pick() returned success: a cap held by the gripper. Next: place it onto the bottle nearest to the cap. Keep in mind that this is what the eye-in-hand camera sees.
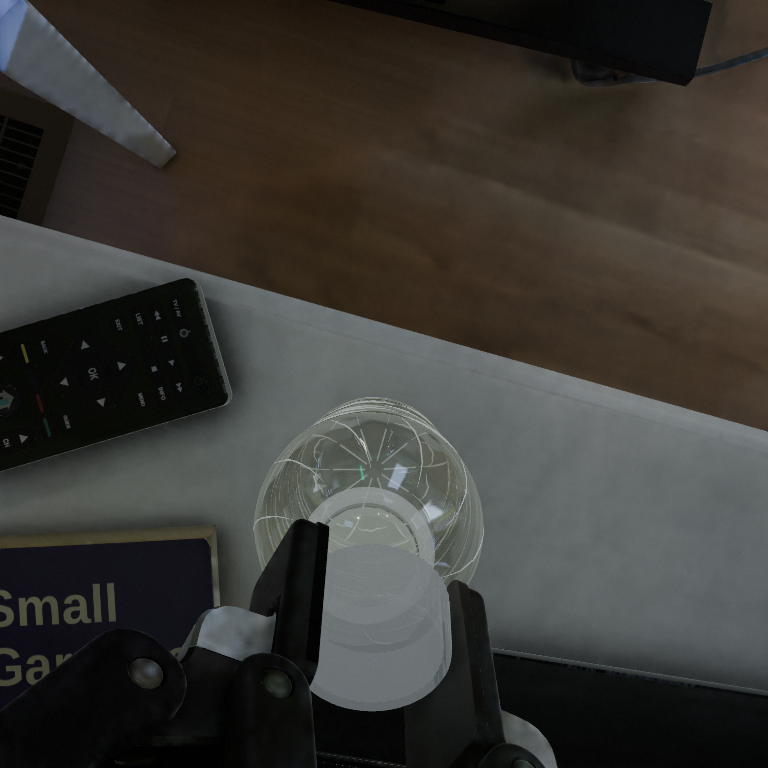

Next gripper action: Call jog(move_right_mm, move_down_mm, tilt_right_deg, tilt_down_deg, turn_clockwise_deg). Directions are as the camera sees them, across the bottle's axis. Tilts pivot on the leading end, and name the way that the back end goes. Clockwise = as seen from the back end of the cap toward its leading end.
jog(-1.9, -0.7, 0, -28, 0)
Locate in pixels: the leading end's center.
(372, 603)
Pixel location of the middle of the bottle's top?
(364, 569)
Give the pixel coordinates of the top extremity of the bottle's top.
(364, 514)
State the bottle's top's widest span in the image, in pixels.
111 px
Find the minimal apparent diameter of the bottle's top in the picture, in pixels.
109 px
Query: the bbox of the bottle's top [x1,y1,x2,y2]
[309, 515, 419, 624]
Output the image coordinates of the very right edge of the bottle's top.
(420, 569)
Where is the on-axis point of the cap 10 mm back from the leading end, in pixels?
(371, 643)
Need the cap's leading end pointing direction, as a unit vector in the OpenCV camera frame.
[0.01, -0.48, 0.88]
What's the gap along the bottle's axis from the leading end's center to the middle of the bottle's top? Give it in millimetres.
Can't tell exactly when looking along the axis: probably 22 to 42 mm. A side view would help.
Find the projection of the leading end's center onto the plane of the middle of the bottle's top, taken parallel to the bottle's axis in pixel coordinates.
(373, 573)
